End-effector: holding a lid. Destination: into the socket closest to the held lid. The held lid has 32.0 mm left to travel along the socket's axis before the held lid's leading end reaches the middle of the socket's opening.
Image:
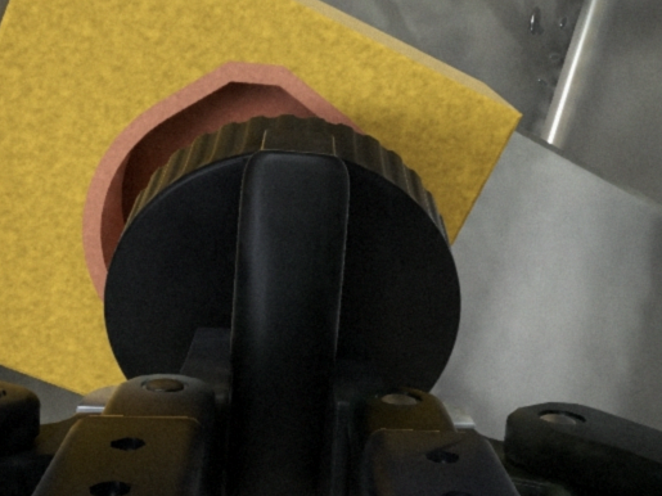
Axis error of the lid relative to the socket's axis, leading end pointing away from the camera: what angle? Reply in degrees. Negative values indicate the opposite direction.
-6
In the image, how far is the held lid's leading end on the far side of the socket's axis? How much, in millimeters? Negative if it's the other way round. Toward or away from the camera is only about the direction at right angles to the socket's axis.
-5
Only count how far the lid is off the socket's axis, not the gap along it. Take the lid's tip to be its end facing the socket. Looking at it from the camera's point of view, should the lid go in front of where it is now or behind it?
behind
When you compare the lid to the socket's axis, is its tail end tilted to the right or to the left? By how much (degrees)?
1 degree left
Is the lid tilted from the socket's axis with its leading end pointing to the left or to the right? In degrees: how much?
1 degree right
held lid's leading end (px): [288, 269]
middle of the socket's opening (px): [246, 238]
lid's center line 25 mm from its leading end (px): [285, 329]
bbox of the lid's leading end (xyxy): [122, 113, 449, 402]
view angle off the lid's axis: 27 degrees
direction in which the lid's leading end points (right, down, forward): [-0.08, -0.41, 0.91]
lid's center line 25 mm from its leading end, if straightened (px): [288, 317]
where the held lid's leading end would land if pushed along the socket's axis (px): [288, 222]
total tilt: 6 degrees
